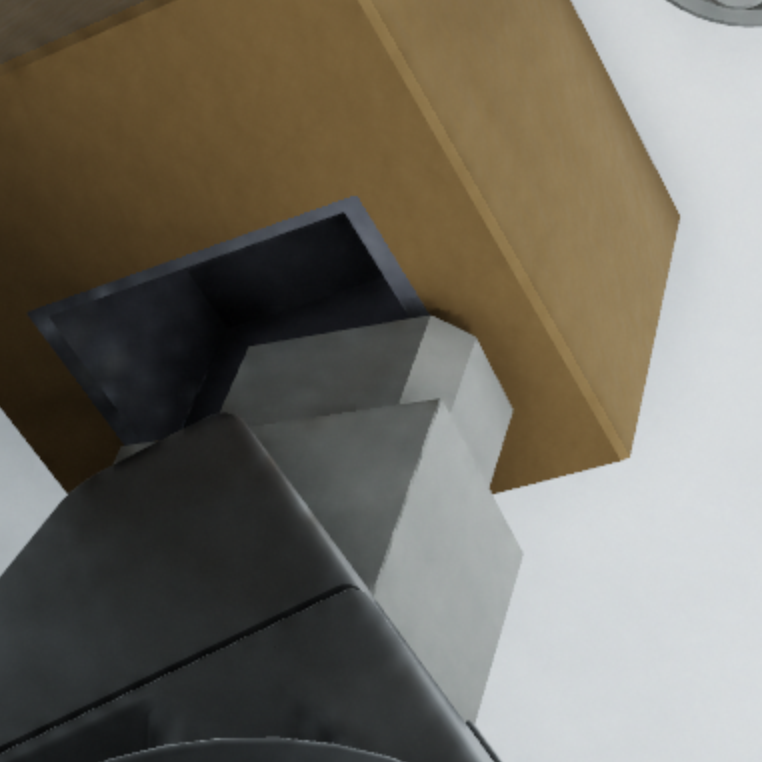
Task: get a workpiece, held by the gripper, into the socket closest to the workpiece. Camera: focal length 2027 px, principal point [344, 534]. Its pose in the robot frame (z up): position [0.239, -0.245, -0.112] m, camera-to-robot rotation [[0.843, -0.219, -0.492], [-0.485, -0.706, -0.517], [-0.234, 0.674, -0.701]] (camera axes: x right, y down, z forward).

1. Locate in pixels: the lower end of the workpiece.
[365, 381]

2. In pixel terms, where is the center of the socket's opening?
[246, 350]

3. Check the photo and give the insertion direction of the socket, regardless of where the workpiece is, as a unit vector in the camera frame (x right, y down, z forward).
[0.23, -0.67, 0.70]

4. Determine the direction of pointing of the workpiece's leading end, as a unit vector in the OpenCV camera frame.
[0.27, -0.72, 0.64]

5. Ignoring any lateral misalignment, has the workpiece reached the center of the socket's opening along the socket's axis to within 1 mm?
yes

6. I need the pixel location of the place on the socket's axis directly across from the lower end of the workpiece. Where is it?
[242, 359]

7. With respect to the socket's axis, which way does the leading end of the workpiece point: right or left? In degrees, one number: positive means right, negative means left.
0

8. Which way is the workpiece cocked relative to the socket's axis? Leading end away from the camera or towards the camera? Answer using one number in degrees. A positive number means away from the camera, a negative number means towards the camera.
-5

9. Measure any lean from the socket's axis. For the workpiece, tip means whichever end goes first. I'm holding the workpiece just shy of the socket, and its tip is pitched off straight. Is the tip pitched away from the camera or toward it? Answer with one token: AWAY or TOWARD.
TOWARD

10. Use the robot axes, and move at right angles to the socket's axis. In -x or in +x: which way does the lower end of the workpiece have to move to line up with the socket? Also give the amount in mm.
6.6 mm -x

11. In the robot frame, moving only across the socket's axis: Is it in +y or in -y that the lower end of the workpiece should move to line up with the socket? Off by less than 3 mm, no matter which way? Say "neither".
+y

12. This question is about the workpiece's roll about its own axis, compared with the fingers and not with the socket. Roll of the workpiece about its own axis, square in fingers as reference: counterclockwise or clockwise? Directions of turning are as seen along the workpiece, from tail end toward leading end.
clockwise

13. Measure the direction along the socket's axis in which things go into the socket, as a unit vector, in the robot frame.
[0.00, 0.00, -1.00]

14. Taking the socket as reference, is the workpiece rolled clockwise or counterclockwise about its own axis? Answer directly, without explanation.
clockwise

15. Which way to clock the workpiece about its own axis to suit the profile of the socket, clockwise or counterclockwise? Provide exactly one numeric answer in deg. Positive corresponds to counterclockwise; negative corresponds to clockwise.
6

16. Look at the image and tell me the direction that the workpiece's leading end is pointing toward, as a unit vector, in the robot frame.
[0.07, 0.05, -1.00]
